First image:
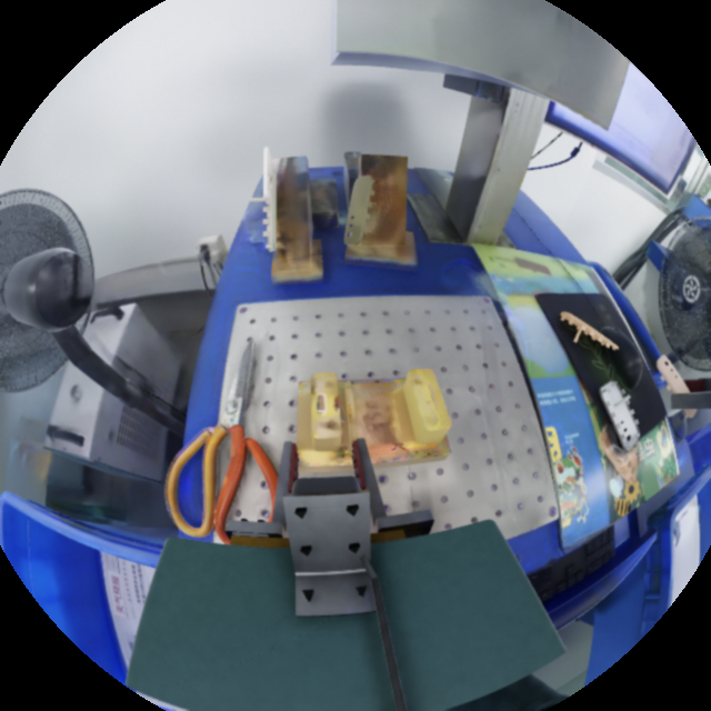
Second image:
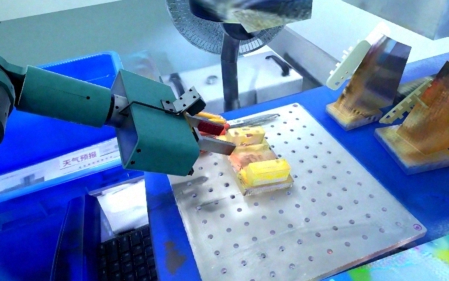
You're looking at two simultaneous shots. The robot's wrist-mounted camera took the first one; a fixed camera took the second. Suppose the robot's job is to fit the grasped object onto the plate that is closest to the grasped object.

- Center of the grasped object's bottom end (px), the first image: (369,425)
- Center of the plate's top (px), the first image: (387,409)
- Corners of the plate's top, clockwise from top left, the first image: (236,304), (489,295), (560,518), (213,566)
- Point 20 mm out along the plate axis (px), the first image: (390,401)
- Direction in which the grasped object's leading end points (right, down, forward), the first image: [-0.07, 0.70, 0.71]
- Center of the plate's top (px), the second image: (268,177)
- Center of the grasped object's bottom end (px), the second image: (251,163)
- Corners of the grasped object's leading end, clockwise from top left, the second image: (214,142), (258,137), (292,187), (243,196)
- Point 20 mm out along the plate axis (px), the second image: (268,167)
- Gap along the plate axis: 1.76 cm
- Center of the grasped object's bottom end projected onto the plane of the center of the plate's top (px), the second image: (251,172)
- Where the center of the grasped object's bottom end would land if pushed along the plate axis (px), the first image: (368,431)
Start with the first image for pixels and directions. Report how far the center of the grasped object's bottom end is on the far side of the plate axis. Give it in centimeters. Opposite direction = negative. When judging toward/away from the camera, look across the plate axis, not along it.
-2.39
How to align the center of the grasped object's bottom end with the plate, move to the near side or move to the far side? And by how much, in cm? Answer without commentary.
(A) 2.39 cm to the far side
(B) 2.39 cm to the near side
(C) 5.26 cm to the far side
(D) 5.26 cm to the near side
A
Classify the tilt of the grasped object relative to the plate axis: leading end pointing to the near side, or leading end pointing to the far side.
Near side
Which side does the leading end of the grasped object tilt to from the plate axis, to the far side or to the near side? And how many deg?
13° to the near side
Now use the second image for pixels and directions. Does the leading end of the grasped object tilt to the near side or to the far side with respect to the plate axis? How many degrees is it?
2° to the near side
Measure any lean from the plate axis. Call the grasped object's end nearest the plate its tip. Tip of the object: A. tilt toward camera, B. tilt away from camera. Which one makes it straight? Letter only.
B
